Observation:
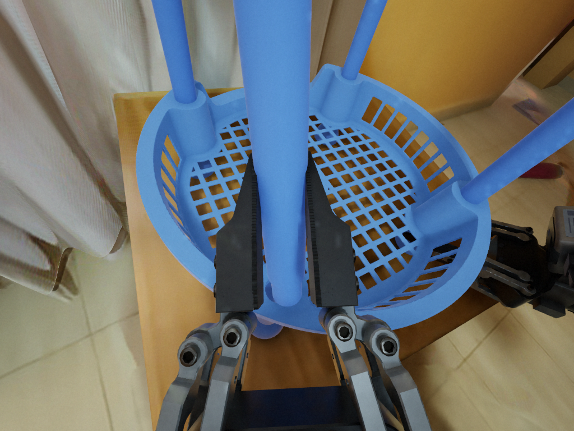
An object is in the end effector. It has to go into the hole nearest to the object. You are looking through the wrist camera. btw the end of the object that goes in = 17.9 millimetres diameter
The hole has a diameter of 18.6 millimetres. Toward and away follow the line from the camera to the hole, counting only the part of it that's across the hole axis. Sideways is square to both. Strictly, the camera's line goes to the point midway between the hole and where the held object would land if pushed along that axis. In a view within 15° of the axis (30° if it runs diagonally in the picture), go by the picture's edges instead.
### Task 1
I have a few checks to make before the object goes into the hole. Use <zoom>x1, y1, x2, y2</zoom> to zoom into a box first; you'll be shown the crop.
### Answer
<zoom>190, 170, 370, 350</zoom>
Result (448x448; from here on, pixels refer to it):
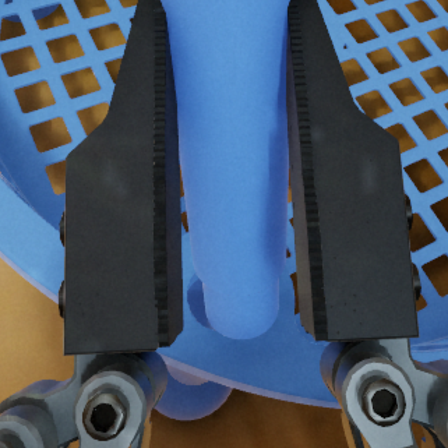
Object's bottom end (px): (242,308)
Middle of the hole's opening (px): (222,294)
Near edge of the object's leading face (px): (223,337)
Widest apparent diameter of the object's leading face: 73 px
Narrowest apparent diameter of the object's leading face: 63 px
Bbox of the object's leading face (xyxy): [205, 278, 278, 341]
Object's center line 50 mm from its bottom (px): (234,158)
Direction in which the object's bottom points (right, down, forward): [0.03, 0.79, 0.62]
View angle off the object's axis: 34°
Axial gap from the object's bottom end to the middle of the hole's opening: 8.6 mm
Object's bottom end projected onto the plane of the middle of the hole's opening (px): (236,317)
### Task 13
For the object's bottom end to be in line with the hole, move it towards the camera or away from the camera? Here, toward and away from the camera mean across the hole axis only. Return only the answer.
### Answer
Away
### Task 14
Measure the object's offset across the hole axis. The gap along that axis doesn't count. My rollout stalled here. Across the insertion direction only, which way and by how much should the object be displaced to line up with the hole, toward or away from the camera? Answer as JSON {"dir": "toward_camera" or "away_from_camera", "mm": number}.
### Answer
{"dir": "away_from_camera", "mm": 3.1}
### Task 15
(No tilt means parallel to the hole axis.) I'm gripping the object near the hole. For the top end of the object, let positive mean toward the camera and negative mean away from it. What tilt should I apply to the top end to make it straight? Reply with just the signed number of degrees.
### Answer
12
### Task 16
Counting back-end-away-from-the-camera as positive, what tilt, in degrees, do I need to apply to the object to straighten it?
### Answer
-12 degrees
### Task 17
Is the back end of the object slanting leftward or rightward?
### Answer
It slants leftward.
